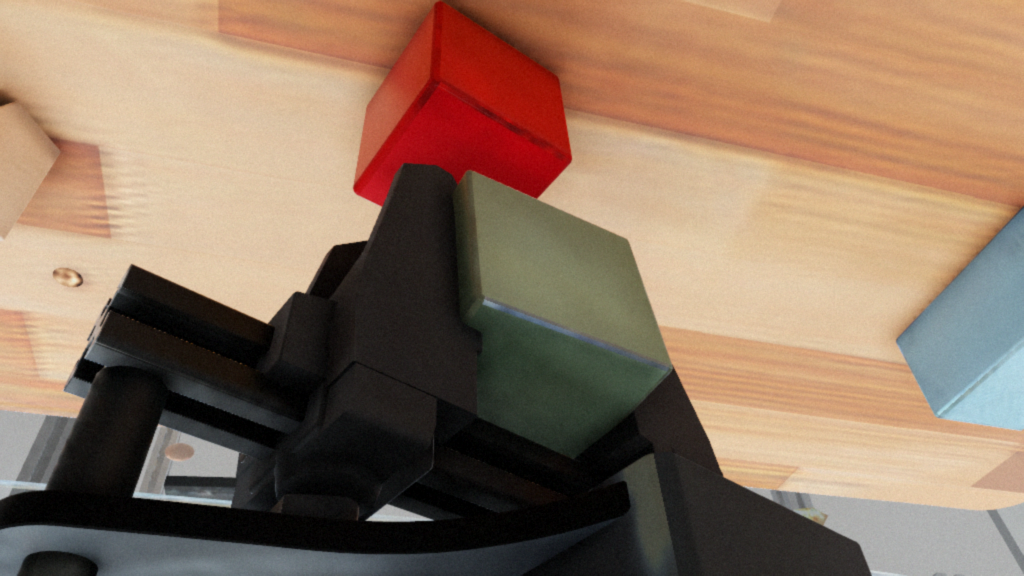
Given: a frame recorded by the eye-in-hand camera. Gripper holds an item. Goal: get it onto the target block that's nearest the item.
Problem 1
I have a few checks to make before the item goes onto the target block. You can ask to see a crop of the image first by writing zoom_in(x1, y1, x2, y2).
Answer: zoom_in(240, 6, 810, 576)
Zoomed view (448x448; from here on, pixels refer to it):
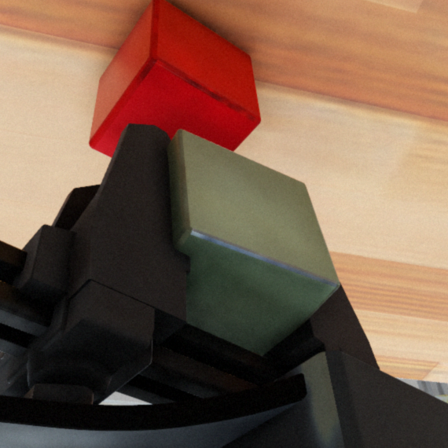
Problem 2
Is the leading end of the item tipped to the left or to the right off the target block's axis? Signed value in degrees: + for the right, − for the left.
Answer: -2.7
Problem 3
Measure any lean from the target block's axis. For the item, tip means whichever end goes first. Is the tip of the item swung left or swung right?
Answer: It's swung left.
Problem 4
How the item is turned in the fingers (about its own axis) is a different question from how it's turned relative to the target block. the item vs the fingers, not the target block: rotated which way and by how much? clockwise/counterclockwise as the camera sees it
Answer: counterclockwise, 9.1°
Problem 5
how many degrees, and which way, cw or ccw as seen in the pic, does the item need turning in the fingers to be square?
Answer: 9.1° cw
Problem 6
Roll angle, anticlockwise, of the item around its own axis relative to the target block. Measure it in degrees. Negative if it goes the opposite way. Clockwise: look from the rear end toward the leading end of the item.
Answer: 5.4
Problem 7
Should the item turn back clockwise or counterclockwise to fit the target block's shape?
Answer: clockwise
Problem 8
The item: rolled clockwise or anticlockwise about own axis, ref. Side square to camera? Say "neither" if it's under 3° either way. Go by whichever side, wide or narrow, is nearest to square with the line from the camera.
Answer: clockwise
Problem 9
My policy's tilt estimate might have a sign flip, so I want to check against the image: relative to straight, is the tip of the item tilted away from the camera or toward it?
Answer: The tip is tilted away from the camera.
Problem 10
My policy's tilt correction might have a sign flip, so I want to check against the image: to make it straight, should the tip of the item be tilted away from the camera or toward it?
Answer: The tip should be tilted toward the camera.
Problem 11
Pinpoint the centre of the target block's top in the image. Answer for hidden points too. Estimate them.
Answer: x=174, y=135
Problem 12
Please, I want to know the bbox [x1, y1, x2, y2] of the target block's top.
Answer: [85, 55, 264, 199]
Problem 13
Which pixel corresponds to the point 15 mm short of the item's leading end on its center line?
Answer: x=214, y=260
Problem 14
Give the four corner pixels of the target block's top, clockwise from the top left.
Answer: x=151, y=55, x=264, y=122, x=191, y=199, x=85, y=148
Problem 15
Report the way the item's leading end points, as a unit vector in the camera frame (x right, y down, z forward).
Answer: [-0.09, -0.65, 0.76]
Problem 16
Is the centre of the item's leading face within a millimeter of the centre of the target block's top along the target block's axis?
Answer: no
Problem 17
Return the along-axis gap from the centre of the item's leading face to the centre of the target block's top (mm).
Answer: 24.4
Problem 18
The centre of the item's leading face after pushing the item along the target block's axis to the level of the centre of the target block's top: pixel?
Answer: x=204, y=135
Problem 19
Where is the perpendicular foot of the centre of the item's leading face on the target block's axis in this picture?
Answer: x=173, y=209
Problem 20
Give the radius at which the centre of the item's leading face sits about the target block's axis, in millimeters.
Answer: 7.1
